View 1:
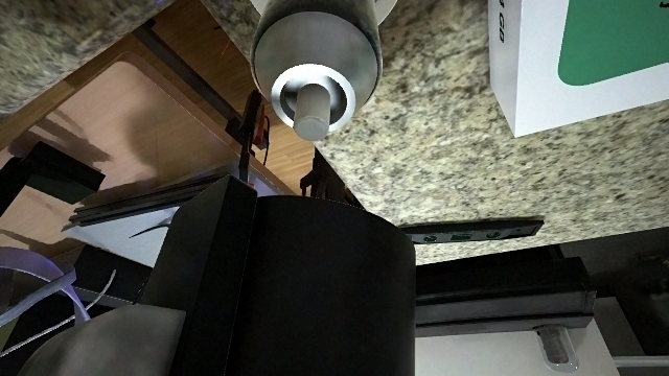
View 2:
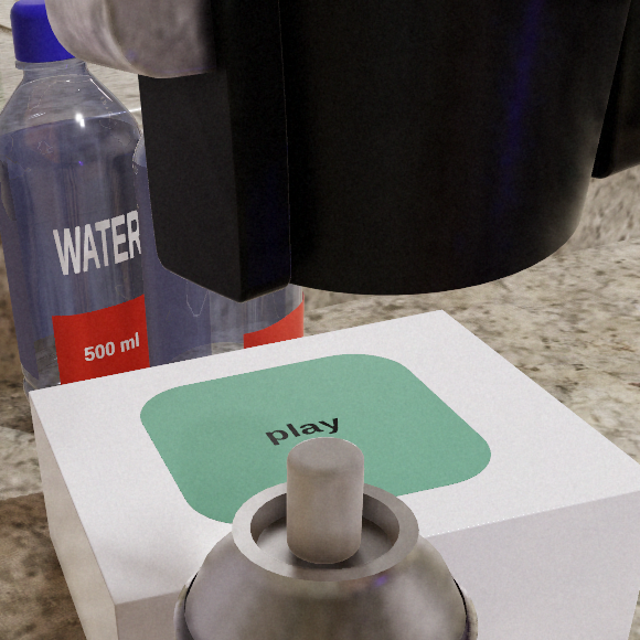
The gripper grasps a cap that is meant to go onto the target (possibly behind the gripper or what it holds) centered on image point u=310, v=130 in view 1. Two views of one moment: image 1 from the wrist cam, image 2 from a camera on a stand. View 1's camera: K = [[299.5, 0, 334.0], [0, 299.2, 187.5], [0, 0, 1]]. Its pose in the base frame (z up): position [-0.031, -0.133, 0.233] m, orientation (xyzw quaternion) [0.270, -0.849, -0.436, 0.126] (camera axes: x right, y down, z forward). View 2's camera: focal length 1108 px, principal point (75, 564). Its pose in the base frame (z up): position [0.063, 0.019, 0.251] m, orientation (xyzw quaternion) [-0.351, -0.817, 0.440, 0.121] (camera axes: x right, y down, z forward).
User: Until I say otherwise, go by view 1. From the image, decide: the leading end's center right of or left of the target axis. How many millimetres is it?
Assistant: Right, 4.7 mm
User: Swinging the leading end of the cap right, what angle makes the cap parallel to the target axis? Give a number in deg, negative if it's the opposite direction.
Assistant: -7
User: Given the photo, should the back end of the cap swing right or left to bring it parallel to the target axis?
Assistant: Right
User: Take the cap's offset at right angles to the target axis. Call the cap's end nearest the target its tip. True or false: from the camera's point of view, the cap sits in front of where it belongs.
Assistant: False
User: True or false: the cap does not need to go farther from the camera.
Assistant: True
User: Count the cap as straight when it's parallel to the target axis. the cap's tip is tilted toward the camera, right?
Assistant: yes
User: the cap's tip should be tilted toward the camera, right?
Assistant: no
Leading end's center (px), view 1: (318, 246)
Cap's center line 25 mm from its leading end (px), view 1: (298, 348)
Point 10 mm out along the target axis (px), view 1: (308, 152)
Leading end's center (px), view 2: (382, 199)
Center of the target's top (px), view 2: (325, 452)
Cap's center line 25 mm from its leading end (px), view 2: (399, 6)
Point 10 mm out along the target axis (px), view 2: (326, 395)
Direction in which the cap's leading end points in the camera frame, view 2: [0.10, 0.72, 0.69]
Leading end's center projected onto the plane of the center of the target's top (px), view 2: (369, 440)
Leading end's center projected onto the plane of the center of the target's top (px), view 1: (323, 144)
